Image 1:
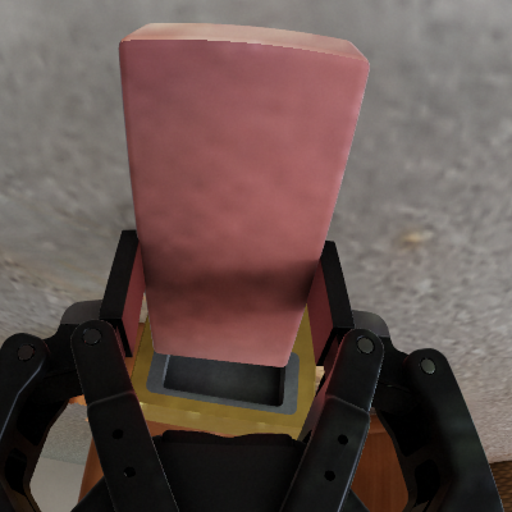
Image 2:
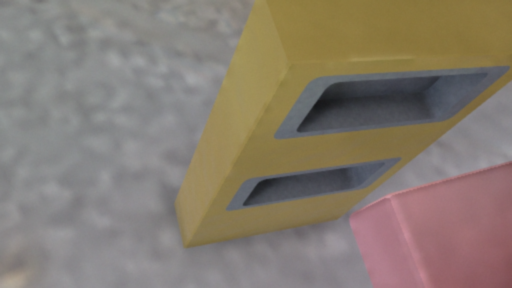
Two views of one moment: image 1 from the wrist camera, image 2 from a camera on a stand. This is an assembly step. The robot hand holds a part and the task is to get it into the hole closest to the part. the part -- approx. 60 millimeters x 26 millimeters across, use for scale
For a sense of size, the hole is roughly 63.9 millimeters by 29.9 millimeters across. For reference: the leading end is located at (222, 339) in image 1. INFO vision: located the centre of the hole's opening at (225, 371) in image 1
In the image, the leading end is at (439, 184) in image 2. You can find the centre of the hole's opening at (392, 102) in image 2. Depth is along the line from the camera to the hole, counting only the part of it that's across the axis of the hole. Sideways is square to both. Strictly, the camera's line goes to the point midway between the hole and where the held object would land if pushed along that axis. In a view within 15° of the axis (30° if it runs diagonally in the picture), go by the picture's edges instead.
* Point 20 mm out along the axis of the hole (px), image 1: (230, 354)
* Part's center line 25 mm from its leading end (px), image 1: (225, 303)
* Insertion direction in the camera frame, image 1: [-0.10, 0.49, 0.86]
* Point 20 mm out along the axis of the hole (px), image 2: (416, 154)
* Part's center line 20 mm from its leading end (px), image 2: (466, 244)
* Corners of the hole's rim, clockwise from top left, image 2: (330, 82), (492, 72), (438, 117), (293, 133)
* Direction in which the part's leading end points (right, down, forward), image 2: [-0.30, -0.91, 0.28]
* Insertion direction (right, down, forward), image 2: [-0.27, -0.87, 0.41]
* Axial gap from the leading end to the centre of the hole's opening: 30.7 mm
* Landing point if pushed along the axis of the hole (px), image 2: (402, 103)
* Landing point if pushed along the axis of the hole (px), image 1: (216, 368)

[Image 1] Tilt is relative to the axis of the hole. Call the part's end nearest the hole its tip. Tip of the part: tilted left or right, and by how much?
Right by 5°

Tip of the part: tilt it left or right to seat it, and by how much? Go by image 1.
Left by 5°

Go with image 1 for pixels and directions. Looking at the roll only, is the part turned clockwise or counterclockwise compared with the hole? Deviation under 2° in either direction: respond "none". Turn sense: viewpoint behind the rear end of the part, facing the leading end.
none

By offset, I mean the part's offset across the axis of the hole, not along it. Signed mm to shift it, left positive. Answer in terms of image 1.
-5.2 mm

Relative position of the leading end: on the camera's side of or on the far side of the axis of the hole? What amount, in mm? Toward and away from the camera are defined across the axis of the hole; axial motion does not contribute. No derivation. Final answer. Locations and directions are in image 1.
0.9 mm to the far side

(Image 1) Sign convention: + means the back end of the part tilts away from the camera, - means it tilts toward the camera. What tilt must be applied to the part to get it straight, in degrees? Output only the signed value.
-6

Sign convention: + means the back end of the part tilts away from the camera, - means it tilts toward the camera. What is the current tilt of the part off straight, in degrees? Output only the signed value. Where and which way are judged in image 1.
+6
